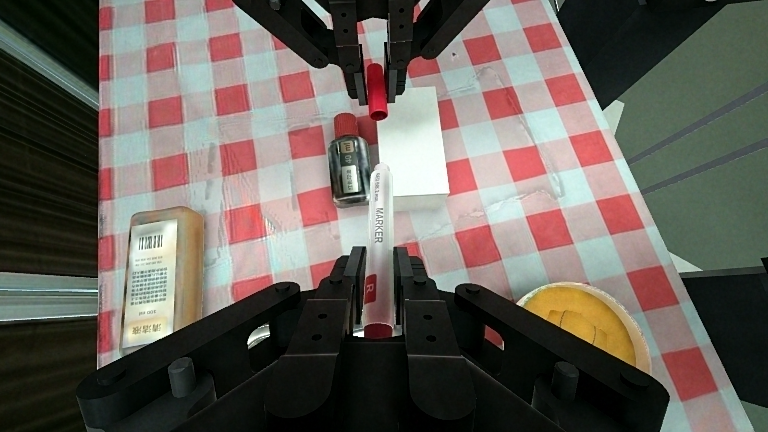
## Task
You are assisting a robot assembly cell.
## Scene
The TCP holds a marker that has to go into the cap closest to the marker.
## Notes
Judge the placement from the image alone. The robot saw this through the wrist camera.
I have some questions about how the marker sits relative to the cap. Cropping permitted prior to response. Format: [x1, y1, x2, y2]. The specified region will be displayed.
[310, 90, 480, 260]
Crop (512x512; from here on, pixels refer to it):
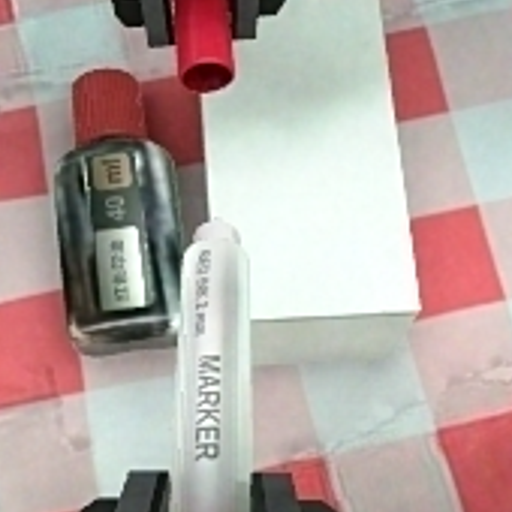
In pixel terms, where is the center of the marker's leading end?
(217, 219)
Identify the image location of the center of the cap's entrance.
(207, 77)
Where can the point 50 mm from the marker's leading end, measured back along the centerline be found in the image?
(213, 386)
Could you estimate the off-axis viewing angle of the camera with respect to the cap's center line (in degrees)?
57°
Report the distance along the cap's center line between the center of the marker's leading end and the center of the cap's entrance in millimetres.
37 mm
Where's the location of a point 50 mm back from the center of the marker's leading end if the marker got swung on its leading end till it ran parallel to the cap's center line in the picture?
(236, 433)
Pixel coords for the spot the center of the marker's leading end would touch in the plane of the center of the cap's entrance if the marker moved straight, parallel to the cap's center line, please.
(205, 77)
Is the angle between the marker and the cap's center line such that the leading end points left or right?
right
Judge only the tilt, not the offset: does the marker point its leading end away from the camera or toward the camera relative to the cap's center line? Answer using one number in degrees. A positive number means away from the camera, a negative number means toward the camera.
26
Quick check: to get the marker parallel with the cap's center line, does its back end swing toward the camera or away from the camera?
away
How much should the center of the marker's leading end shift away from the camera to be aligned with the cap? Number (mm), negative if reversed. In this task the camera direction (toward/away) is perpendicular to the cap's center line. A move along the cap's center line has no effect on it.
0
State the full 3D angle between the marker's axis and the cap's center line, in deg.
26°
